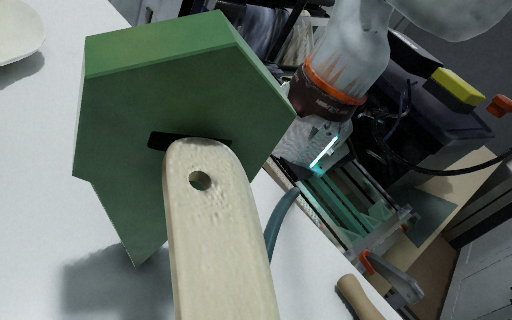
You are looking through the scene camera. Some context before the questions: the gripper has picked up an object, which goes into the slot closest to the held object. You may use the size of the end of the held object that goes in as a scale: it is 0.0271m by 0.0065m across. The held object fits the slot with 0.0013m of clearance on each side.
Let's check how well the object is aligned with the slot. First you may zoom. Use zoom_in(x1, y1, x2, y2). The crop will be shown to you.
zoom_in(20, 20, 320, 320)
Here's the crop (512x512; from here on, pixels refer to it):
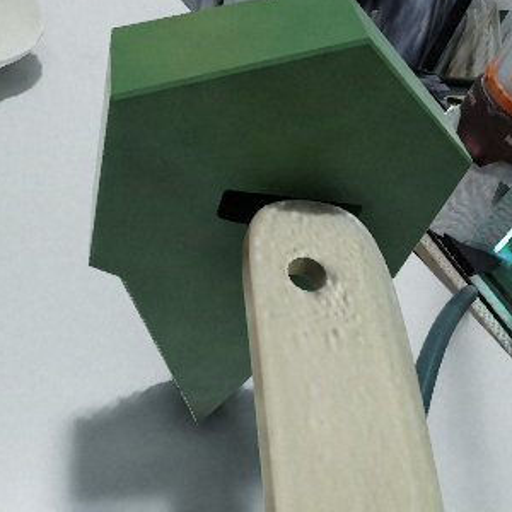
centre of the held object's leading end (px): [307, 208]
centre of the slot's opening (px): [292, 213]
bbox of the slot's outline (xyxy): [217, 190, 362, 230]
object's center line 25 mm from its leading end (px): [325, 317]
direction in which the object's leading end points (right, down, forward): [-0.23, -0.81, 0.55]
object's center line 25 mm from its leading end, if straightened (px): [335, 309]
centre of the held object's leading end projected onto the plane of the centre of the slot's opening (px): [305, 201]
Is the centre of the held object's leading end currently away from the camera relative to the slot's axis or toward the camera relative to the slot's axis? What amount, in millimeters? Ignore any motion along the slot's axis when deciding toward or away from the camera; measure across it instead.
2.6 mm toward
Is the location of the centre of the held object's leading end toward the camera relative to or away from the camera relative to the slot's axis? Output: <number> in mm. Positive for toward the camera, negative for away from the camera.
2.6
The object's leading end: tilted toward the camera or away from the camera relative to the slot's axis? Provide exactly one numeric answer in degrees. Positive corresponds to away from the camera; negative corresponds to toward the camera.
-4
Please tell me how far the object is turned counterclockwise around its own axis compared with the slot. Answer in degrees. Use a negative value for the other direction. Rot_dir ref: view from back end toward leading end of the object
1
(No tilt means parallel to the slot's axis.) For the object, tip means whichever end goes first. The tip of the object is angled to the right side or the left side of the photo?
It is angled to the right side.
